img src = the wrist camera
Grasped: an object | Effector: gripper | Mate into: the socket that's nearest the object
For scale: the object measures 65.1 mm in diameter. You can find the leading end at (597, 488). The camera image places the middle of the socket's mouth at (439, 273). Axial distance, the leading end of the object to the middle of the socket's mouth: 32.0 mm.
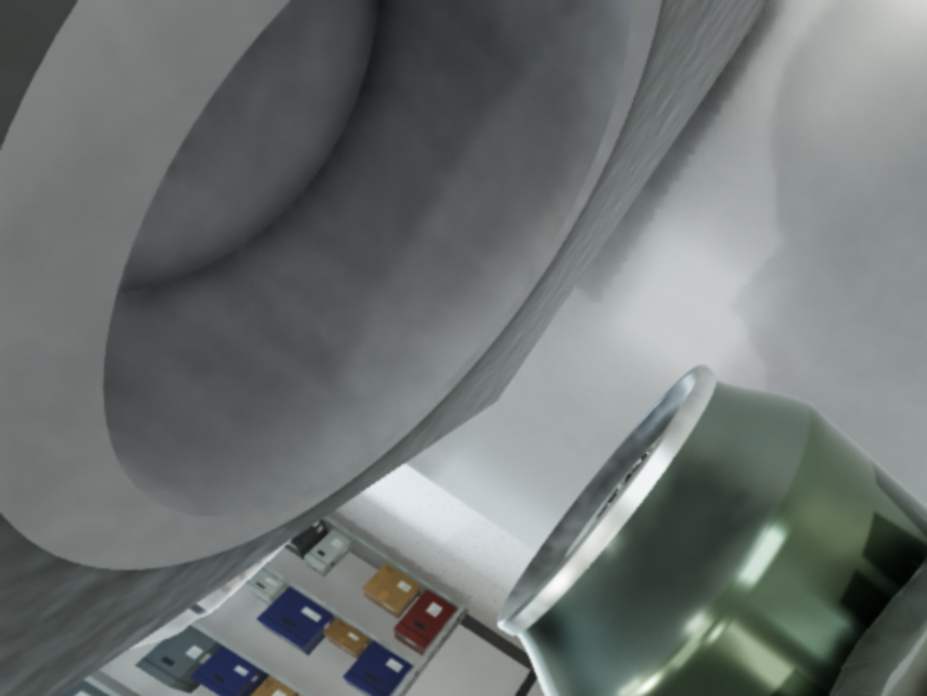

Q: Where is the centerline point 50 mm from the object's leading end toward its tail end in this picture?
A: (813, 658)
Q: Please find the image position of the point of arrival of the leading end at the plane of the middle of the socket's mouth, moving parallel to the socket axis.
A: (438, 363)
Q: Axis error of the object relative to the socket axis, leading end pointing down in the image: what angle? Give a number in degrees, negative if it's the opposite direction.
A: 0
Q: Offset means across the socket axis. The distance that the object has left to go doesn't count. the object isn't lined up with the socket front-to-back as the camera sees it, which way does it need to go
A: forward, toward the camera
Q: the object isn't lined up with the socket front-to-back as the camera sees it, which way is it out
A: back, away from the camera
